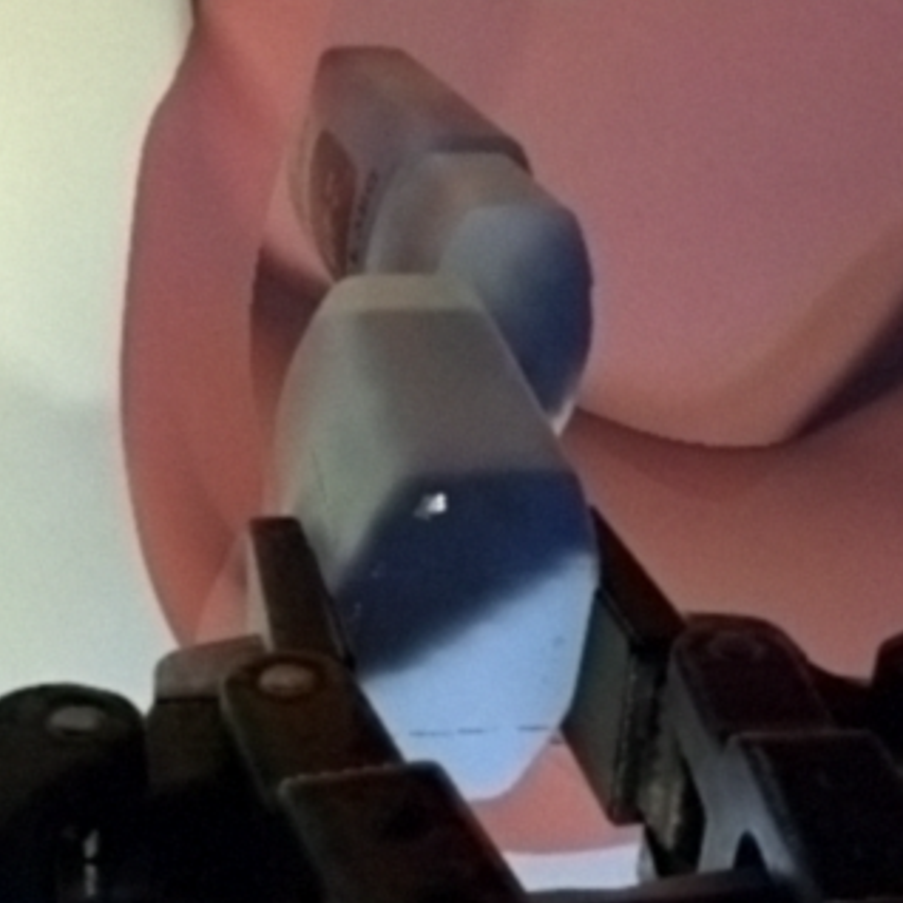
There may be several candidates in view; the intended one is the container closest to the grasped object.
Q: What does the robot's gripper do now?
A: Swing the grasped object's rear end 2° right and 5° up in the image, pivoting on its leading end. Shift the grasped object 20 mm right and 6 mm up in the image. Then guide it straight on.
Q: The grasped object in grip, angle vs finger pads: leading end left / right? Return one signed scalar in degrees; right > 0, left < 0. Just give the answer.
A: -1
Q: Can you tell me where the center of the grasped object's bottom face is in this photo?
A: (387, 433)
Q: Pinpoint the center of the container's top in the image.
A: (507, 343)
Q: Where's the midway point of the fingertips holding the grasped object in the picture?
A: (417, 589)
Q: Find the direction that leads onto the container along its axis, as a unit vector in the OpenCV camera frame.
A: [-0.08, -0.40, 0.91]
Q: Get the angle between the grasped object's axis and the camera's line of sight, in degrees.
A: 34°
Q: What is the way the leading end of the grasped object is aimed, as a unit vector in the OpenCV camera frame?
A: [-0.04, -0.49, 0.87]
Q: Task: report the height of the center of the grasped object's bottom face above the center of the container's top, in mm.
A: 15 mm
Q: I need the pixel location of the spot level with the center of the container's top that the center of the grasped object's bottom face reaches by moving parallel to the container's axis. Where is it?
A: (362, 384)
